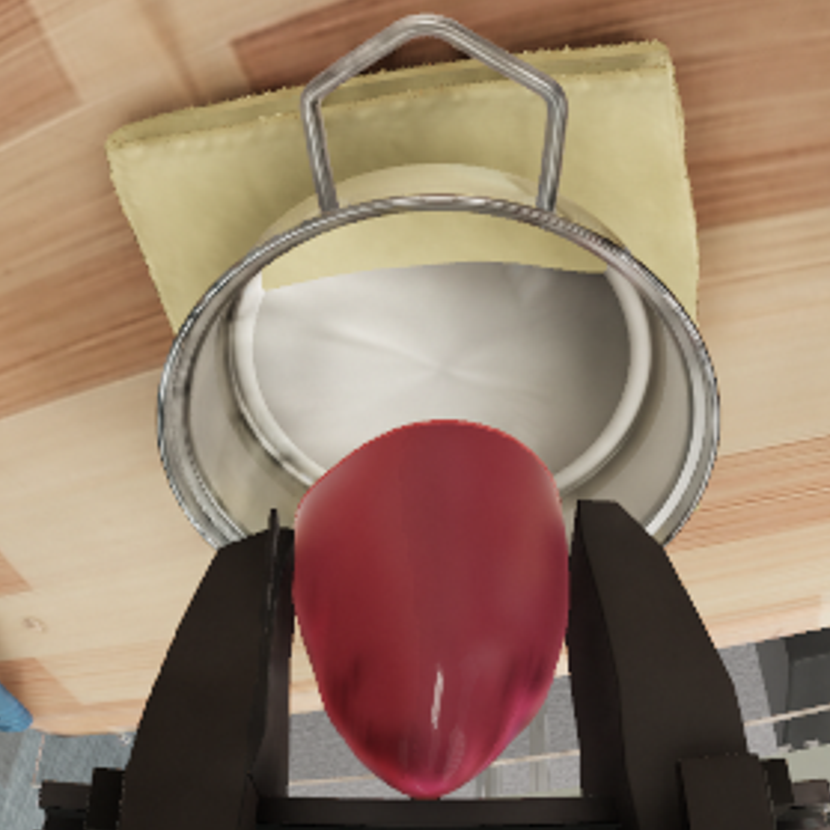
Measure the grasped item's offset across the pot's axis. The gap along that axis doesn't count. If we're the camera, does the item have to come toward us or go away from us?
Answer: away from us
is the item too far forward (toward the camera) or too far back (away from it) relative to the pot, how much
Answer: too far forward, 7.5 mm
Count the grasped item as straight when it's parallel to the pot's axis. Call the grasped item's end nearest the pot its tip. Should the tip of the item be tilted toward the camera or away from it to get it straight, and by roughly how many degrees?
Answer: Away from the camera, 7°
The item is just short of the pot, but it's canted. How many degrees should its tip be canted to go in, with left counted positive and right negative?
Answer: -3°
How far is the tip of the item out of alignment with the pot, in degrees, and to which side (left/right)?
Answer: 3 degrees, left
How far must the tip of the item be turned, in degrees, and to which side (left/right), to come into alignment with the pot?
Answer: 3 degrees, right
